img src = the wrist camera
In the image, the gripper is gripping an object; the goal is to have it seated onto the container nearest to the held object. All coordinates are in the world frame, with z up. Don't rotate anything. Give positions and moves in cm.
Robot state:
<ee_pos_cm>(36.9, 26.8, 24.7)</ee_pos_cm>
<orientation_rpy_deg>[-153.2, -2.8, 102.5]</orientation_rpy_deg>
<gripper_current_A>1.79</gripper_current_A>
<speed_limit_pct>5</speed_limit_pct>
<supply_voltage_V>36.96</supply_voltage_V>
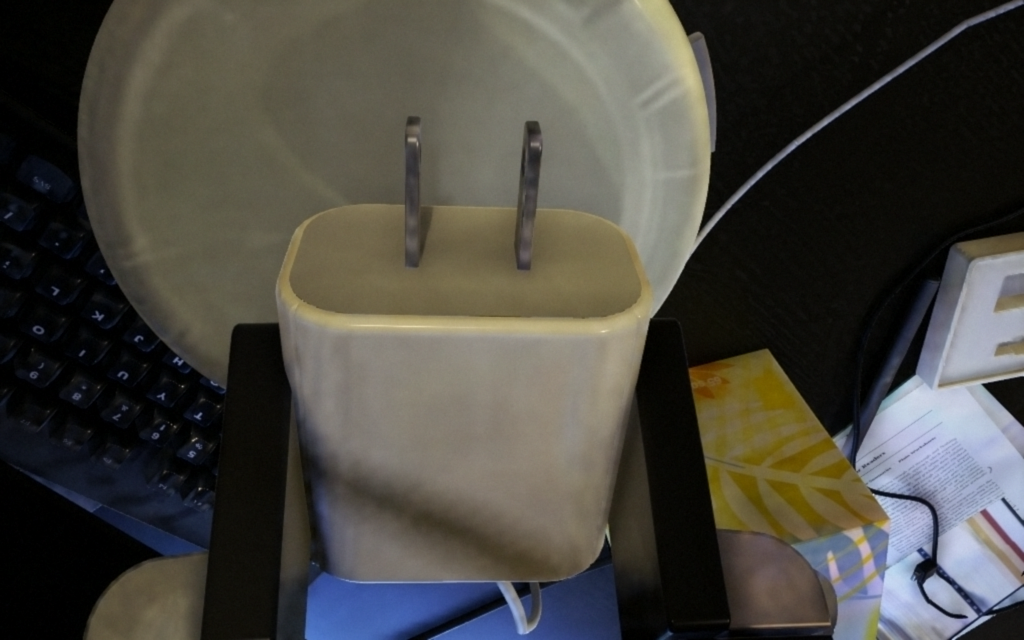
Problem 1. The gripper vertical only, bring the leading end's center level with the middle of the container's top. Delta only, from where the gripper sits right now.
(0.0, 0.0, -2.8)
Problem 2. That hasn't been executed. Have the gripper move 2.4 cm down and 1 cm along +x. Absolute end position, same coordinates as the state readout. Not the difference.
(37.9, 26.8, 22.3)
